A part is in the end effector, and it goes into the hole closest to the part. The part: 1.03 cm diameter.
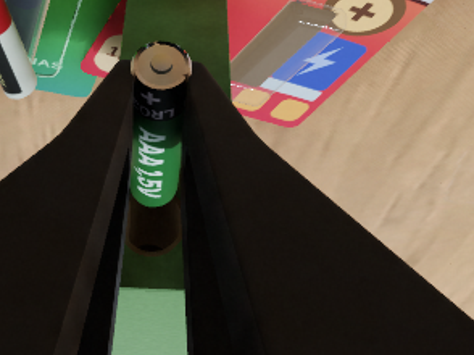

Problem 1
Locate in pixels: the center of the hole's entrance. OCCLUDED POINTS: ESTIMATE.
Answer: (152, 219)
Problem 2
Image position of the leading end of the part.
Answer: (153, 183)
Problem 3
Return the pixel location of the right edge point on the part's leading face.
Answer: (177, 185)
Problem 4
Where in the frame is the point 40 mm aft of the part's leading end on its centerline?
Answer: (160, 76)
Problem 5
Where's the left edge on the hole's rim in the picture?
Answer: (122, 217)
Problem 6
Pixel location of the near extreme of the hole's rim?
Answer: (149, 251)
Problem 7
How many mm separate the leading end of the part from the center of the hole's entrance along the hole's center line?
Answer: 2.5 mm
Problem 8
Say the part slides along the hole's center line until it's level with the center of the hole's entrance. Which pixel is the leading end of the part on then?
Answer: (153, 189)
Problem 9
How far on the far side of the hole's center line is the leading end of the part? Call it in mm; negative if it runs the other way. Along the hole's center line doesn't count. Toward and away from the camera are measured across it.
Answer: 6.4
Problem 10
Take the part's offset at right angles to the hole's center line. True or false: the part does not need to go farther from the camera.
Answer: True
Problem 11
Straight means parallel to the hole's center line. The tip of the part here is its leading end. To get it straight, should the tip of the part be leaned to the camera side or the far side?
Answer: Lean it 2° to the camera side.
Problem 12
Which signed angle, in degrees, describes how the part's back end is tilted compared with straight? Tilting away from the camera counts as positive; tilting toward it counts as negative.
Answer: -2°
